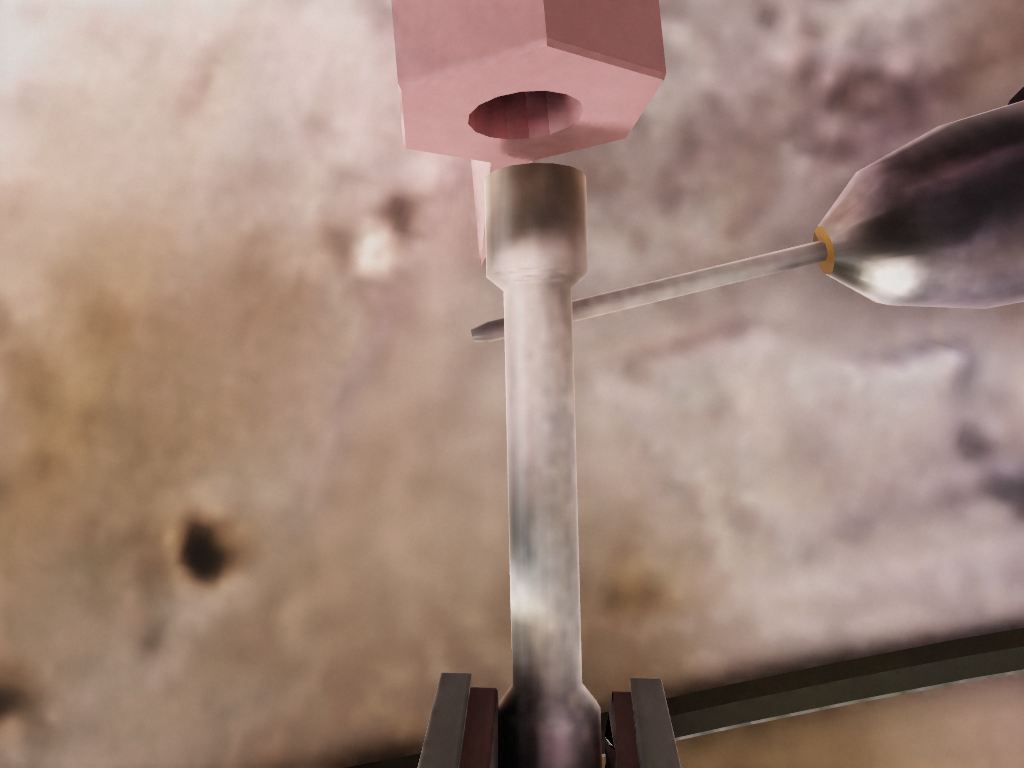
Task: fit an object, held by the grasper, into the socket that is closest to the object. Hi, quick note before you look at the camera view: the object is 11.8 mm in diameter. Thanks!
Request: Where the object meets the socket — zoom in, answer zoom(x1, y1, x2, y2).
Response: zoom(300, 10, 810, 520)
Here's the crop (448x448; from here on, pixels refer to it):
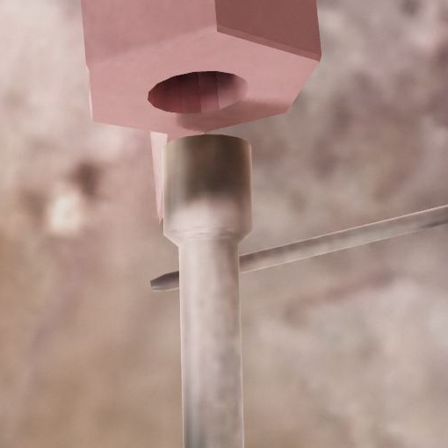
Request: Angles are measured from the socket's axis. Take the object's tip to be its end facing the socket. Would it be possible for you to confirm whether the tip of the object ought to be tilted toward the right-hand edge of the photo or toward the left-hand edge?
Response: It ought to be tilted toward the left-hand edge.
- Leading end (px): (206, 149)
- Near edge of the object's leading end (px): (205, 134)
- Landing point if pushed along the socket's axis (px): (203, 115)
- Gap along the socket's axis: 5 mm
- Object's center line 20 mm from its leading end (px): (209, 297)
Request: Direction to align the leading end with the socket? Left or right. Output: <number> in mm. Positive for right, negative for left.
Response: 0
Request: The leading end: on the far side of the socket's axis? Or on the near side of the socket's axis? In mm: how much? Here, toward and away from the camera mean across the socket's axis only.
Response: Far side, 7 mm
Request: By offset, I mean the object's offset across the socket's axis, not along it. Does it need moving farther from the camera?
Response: No.
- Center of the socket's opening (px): (198, 93)
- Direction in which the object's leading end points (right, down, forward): [-0.02, -1.00, 0.04]
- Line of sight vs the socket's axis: 68°
